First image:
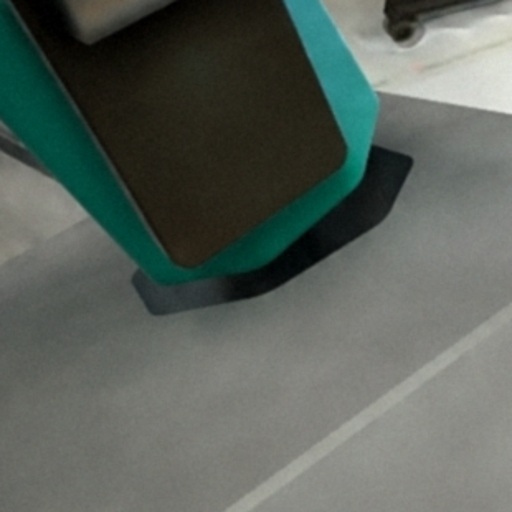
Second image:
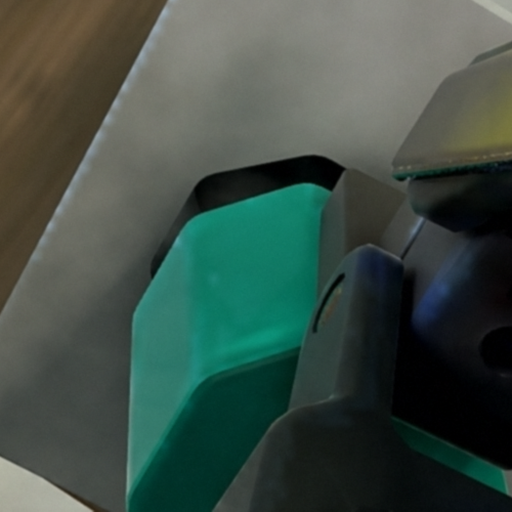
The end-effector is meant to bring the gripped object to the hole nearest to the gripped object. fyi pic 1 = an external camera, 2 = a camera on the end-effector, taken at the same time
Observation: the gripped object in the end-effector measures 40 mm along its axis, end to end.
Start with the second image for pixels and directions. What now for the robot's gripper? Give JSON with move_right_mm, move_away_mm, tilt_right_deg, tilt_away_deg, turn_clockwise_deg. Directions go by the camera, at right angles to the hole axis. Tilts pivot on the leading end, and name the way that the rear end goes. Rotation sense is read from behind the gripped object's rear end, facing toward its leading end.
{"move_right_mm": 0.6, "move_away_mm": -0.1, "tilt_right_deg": -15, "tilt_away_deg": 10, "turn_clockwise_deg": 0}
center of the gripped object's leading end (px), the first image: (251, 170)
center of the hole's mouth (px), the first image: (271, 218)
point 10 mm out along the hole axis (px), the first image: (239, 156)
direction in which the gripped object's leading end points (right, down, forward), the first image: [0.44, 0.72, 0.54]
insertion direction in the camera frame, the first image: [0.39, 0.88, 0.28]
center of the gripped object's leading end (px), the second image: (286, 323)
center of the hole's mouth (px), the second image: (300, 294)
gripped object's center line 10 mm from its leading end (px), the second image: (295, 362)
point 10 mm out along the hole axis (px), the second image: (287, 335)
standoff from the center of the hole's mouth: 7.4 mm
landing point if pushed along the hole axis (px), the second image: (296, 293)
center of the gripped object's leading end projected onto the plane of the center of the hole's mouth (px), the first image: (274, 216)

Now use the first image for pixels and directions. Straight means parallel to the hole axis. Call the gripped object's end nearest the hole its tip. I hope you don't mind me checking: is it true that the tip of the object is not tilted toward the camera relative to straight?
Yes

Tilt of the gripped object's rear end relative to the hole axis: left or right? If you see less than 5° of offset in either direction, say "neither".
left

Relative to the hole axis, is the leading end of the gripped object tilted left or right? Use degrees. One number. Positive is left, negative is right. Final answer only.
-9
